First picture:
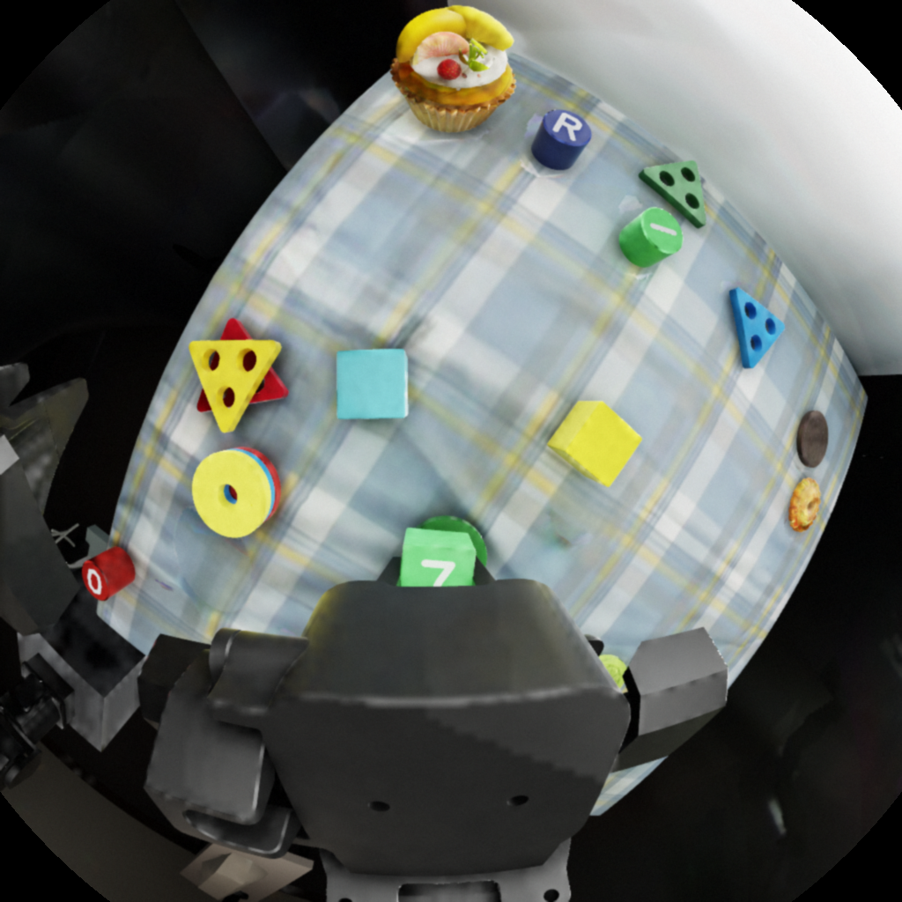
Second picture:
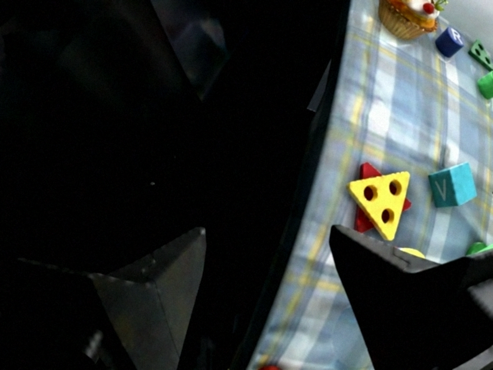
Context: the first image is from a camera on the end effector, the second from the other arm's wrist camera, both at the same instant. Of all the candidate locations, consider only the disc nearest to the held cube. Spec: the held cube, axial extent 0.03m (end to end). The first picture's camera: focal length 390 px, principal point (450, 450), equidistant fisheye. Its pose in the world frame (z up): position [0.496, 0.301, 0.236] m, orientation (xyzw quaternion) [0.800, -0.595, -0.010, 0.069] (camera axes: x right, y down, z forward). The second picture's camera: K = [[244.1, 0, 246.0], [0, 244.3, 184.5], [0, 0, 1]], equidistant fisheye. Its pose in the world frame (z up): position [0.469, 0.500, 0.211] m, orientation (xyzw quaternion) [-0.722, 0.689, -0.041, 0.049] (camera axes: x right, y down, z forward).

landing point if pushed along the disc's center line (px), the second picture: (476, 262)
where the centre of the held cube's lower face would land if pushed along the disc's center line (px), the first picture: (434, 550)
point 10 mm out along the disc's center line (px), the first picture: (446, 567)
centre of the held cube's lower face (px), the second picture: (485, 263)
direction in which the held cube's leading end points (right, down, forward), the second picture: [0.03, 0.20, 0.98]
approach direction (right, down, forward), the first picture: [-0.07, -0.12, 0.99]
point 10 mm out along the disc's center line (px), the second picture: (486, 265)
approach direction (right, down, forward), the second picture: [0.01, 0.13, 0.99]
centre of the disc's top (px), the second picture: (479, 264)
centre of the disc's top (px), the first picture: (445, 559)

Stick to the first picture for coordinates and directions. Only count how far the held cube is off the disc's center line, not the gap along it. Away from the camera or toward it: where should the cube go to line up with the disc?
Away from it

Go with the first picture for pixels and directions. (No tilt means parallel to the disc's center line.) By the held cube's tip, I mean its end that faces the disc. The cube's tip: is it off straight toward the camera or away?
Away, by 4°.

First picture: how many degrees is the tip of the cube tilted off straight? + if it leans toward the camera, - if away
-4°
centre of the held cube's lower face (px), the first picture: (434, 559)
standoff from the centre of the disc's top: 12.4 mm
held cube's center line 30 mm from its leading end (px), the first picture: (436, 581)

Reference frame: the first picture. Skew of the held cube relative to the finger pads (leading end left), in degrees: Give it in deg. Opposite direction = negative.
0

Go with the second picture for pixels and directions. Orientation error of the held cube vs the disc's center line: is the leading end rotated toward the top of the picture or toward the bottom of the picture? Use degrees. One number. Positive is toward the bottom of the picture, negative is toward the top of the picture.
4

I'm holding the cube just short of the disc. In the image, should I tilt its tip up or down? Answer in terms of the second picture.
Up
